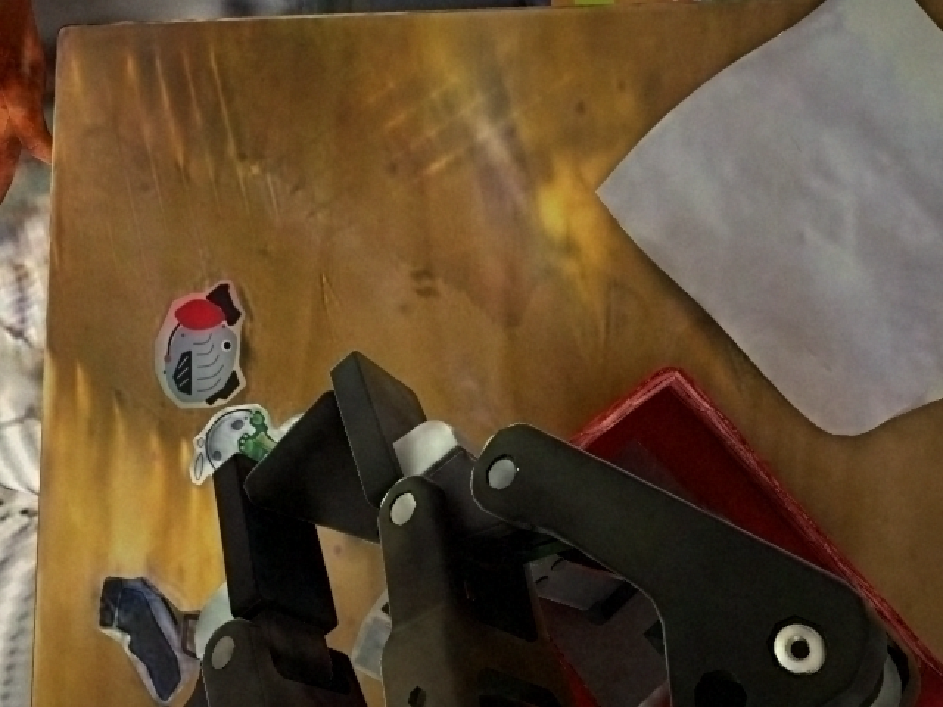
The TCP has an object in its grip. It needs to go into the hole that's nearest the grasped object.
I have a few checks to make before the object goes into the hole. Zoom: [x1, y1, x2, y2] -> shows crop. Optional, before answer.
[520, 520, 680, 680]
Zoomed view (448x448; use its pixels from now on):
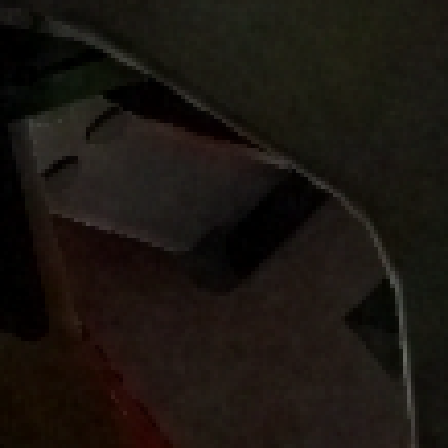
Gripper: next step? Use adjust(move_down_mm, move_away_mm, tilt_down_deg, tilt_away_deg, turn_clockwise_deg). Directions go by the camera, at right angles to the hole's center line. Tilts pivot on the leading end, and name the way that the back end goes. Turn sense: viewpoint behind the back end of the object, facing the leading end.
adjust(0.3, -2.8, 0, -3, 1)
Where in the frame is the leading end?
(243,162)
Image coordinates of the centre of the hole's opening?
(273,177)
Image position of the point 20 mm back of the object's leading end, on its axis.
(178,135)
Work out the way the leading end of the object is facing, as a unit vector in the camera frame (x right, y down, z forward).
[0.51, 0.38, 0.77]
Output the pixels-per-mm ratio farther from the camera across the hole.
7.7
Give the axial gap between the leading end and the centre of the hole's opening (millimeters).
4.2
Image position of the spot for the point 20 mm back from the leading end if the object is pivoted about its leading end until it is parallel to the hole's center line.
(185,139)
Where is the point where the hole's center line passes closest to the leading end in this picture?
(262,173)
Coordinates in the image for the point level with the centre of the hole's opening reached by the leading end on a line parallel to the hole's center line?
(254,167)
